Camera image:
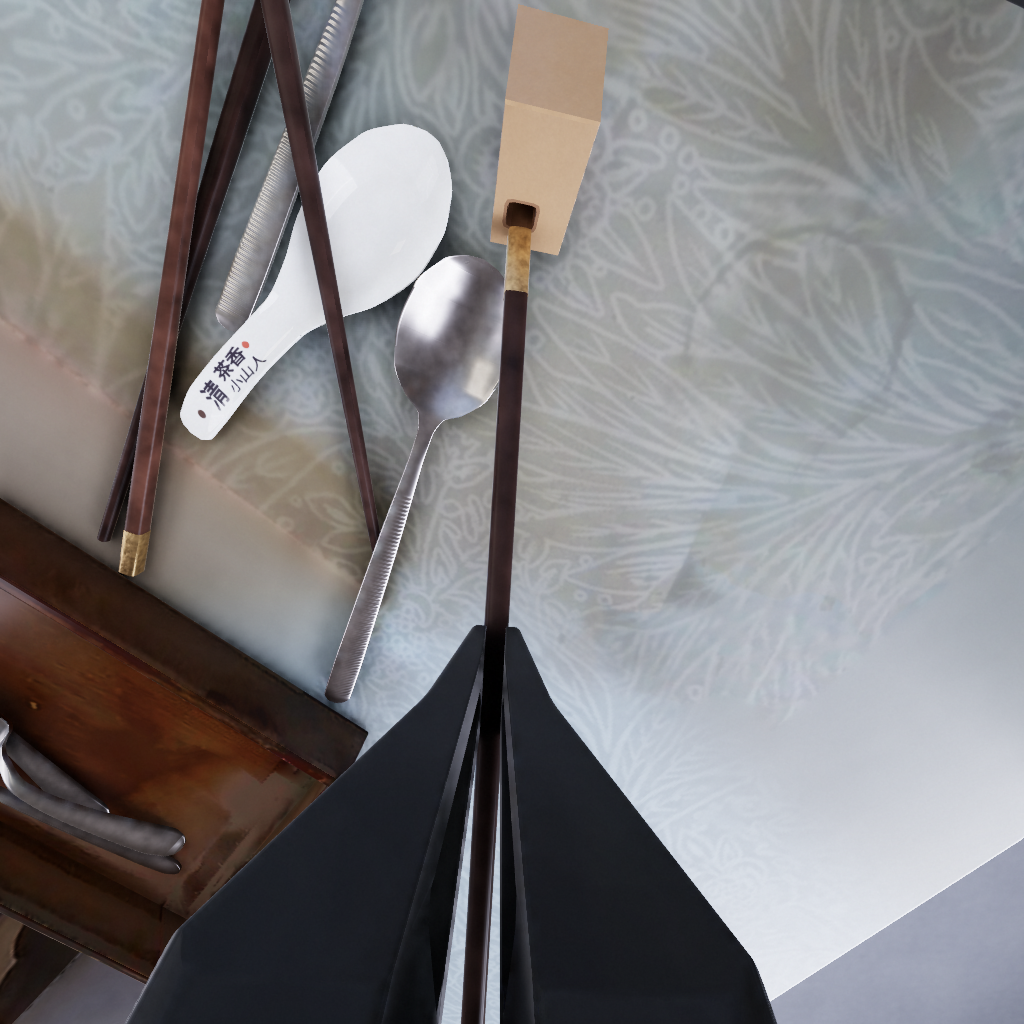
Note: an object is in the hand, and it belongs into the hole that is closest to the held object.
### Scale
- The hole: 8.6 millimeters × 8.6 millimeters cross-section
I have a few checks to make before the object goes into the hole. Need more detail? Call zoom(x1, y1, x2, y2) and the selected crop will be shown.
zoom(440, 170, 570, 300)
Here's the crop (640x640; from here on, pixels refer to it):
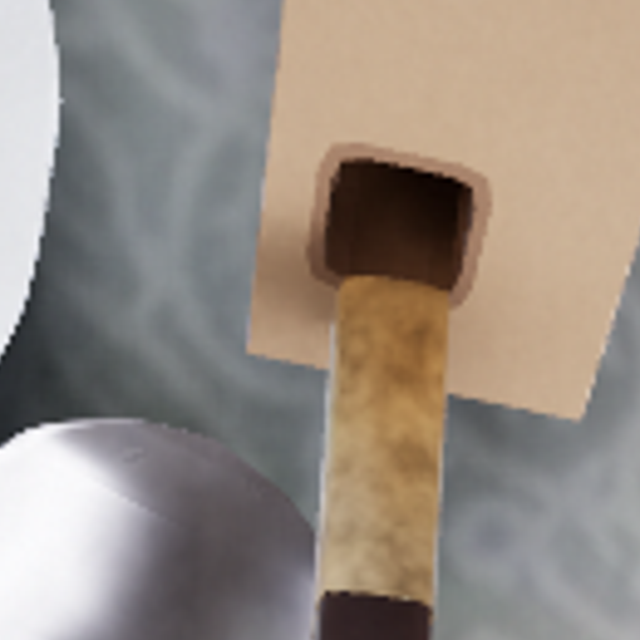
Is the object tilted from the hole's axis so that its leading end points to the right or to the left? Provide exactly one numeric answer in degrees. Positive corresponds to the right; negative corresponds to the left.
-3.1
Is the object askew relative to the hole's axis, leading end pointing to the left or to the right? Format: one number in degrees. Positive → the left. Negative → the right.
3.1
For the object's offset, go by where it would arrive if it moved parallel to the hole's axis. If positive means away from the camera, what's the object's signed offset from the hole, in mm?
+4 mm
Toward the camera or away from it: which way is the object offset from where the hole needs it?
Away
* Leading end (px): (390, 313)
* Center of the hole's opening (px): (397, 229)
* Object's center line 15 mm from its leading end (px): (377, 529)
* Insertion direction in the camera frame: [0.11, -0.98, 0.18]
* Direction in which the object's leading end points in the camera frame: [0.05, -0.98, 0.18]
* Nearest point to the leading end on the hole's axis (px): (394, 255)
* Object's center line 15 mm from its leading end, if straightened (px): (364, 527)
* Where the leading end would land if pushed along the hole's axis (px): (393, 288)
